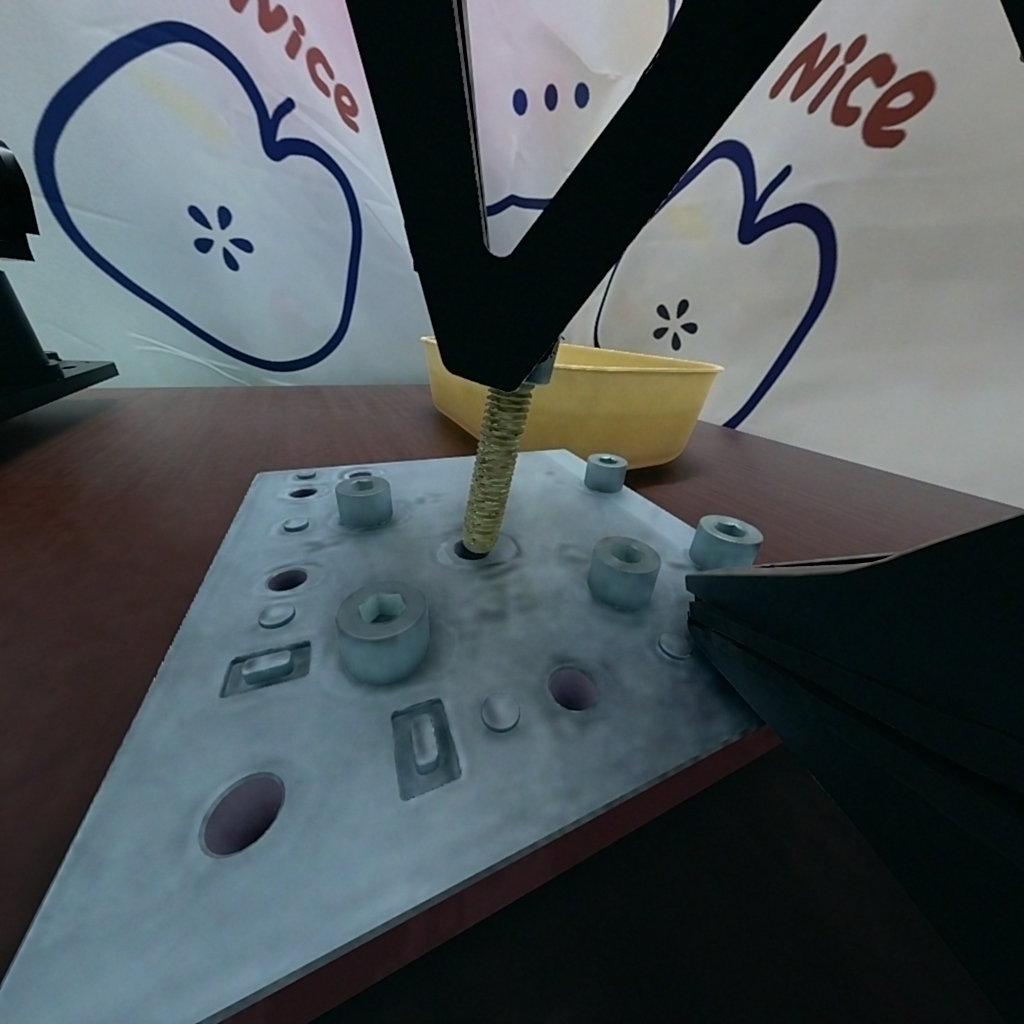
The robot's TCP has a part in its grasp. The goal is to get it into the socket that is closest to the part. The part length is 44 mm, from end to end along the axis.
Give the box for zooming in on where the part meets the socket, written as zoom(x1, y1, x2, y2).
zoom(370, 430, 590, 650)
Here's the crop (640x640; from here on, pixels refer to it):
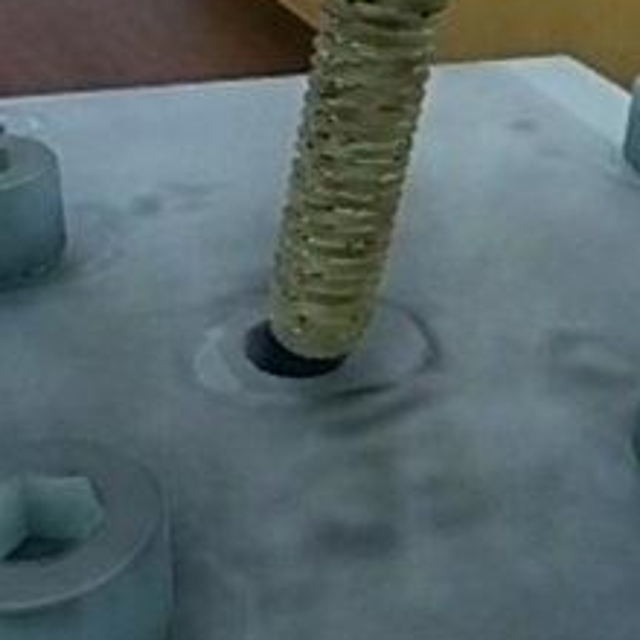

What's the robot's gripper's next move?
Swing the part's back end 9 deg left, pivoting on its leading end. Shift the part 1.3 mm left and 2.3 mm to the far side. Then guide it straight in.

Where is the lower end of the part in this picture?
[315, 336]

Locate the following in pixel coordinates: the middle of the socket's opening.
[298, 345]

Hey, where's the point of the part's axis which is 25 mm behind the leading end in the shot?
[383, 14]

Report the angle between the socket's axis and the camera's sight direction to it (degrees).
56 deg

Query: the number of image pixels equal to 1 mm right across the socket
13.0

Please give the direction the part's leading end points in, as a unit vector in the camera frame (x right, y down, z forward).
[-0.22, 0.86, 0.46]

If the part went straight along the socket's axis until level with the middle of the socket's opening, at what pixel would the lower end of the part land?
[314, 362]
